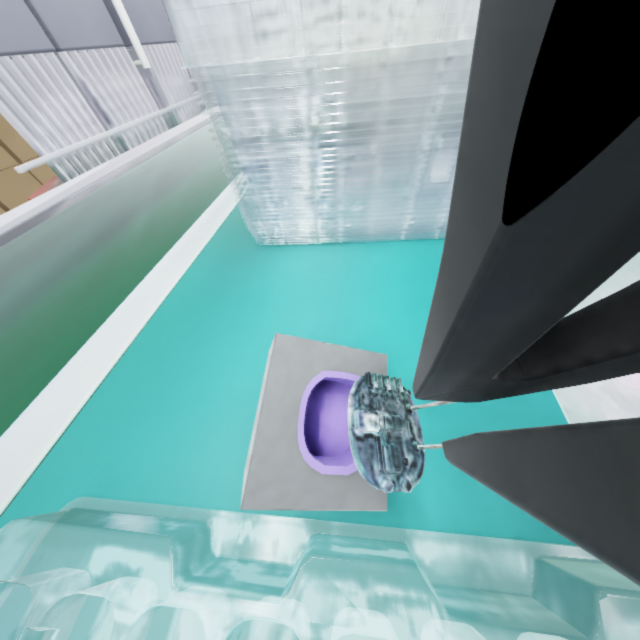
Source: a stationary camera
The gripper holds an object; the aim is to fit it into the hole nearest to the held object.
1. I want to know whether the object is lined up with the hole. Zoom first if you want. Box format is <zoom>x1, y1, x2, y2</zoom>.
<zoom>240, 290, 480, 530</zoom>
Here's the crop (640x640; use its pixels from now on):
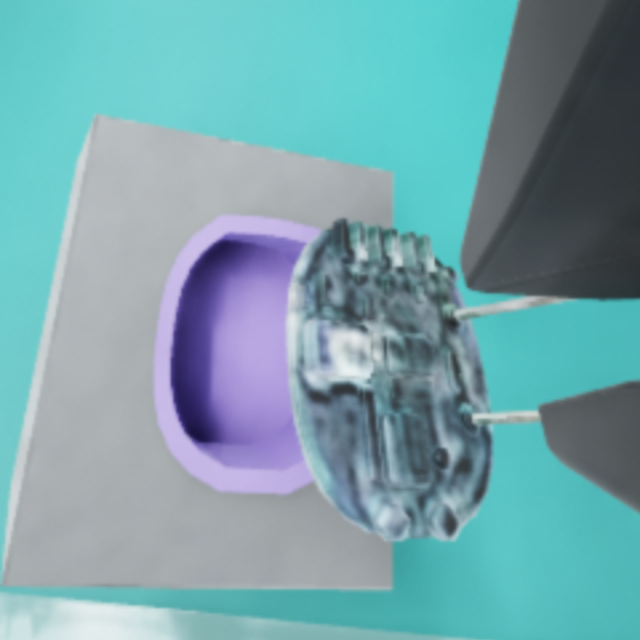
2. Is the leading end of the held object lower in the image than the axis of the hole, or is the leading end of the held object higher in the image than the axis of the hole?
Higher
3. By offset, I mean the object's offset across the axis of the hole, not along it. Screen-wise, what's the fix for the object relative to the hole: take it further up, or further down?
Take it further down on the screen.
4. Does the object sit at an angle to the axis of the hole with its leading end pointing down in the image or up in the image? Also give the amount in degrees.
13 degrees down
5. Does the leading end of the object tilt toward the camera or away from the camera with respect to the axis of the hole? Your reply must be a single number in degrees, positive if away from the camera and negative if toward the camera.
-7
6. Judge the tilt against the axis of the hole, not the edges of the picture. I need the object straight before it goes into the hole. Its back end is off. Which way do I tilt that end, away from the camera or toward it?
Toward the camera.
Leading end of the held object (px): (387, 361)
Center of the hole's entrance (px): (263, 342)
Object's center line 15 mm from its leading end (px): (534, 338)
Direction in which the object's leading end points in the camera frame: [-0.43, 0.48, 0.76]
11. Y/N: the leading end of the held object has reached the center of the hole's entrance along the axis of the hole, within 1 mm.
No
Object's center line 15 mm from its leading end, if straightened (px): (518, 388)
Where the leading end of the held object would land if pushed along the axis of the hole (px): (265, 335)
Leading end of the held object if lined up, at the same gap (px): (386, 372)
